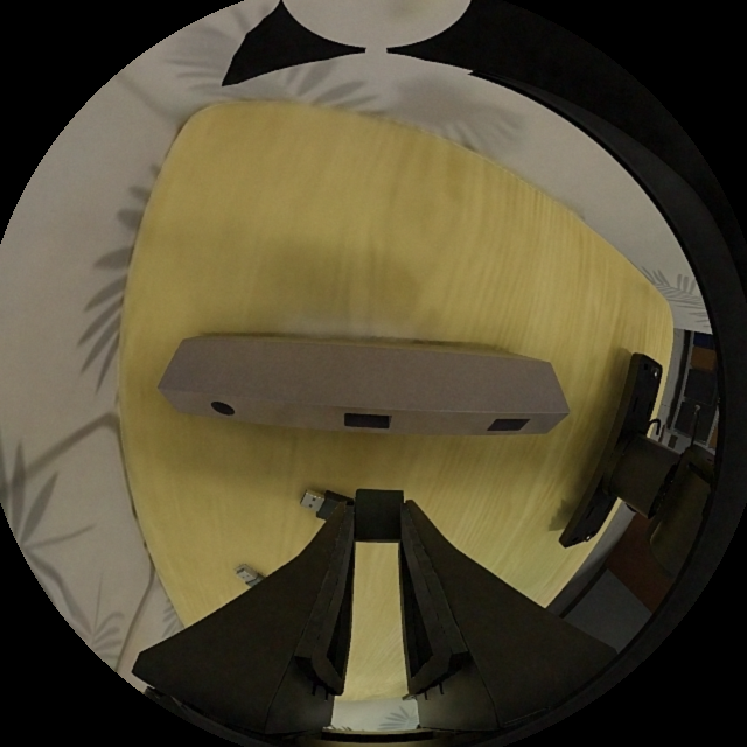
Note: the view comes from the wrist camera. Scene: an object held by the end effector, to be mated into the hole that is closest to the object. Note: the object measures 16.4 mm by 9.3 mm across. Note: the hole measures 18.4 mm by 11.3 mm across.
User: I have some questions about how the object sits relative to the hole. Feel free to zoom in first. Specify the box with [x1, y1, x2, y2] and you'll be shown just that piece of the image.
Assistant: [310, 400, 480, 570]
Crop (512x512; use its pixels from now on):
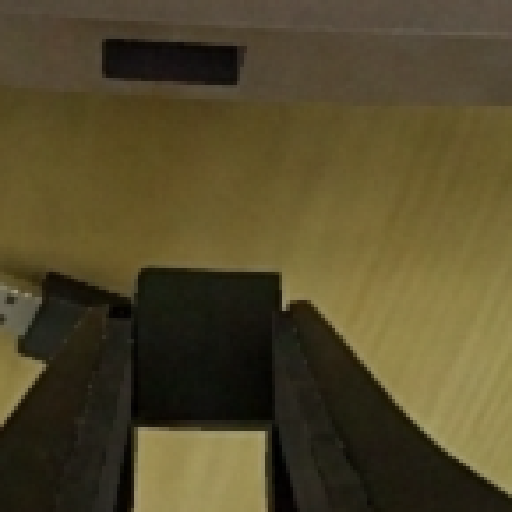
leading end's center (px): (203, 279)
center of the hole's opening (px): (172, 63)
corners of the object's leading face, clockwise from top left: (138, 263), (281, 270), (262, 293), (130, 286)
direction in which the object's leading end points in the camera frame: [0.01, -0.74, 0.68]
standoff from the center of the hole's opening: 28.8 mm
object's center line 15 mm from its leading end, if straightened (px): (201, 405)
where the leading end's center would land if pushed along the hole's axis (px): (207, 64)
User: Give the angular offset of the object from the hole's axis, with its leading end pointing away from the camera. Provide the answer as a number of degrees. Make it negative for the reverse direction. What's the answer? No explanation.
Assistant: 5
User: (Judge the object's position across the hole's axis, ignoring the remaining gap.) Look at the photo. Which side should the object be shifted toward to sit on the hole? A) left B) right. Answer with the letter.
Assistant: A
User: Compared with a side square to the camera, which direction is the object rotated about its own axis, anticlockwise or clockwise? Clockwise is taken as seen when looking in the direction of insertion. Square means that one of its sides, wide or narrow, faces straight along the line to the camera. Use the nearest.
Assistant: clockwise
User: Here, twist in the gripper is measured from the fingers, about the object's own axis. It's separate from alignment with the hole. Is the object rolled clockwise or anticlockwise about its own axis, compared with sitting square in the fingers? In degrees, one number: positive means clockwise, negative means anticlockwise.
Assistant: 9
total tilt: 5°
